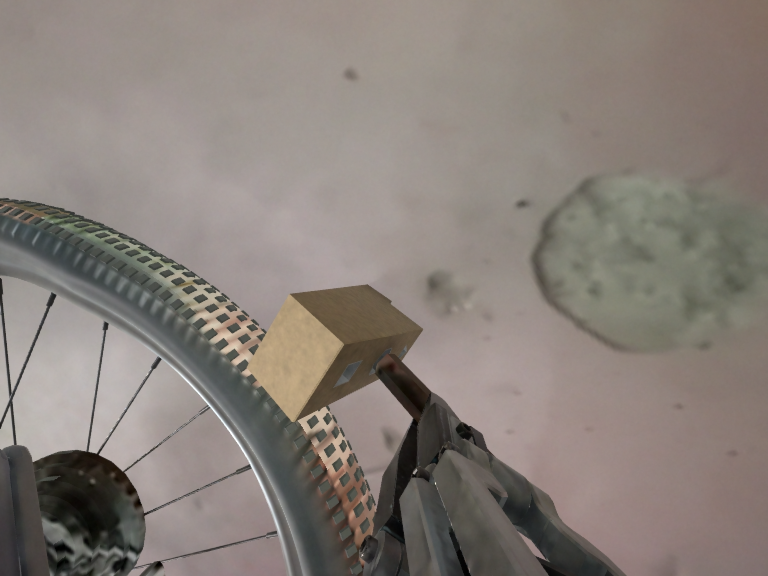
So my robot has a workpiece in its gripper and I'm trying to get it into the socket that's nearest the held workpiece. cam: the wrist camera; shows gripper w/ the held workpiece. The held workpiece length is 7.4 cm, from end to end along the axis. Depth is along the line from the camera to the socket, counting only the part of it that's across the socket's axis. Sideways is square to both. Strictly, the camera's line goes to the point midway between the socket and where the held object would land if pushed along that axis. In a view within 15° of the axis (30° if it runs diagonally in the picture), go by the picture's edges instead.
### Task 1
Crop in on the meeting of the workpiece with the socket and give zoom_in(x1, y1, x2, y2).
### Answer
zoom_in(340, 320, 450, 430)
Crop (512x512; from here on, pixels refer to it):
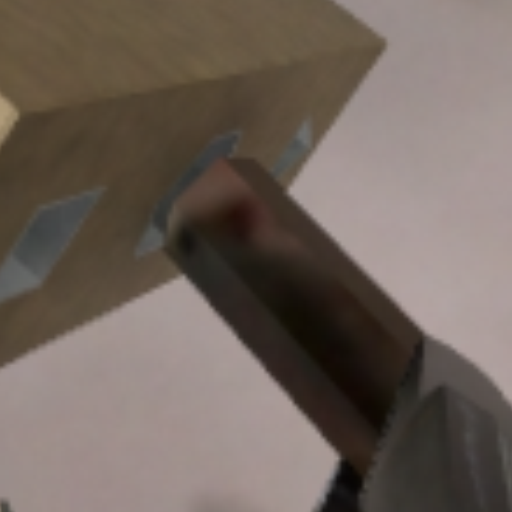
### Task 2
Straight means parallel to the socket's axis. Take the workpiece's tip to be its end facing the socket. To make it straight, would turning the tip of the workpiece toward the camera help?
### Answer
Yes
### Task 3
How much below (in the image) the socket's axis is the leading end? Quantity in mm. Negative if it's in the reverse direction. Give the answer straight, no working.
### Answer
-0.5
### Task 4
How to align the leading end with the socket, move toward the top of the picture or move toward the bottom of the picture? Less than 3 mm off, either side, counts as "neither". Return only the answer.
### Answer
neither
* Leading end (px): (208, 203)
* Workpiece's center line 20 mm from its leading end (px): (324, 321)
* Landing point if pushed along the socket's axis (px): (192, 189)
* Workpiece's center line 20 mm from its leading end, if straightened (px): (340, 320)
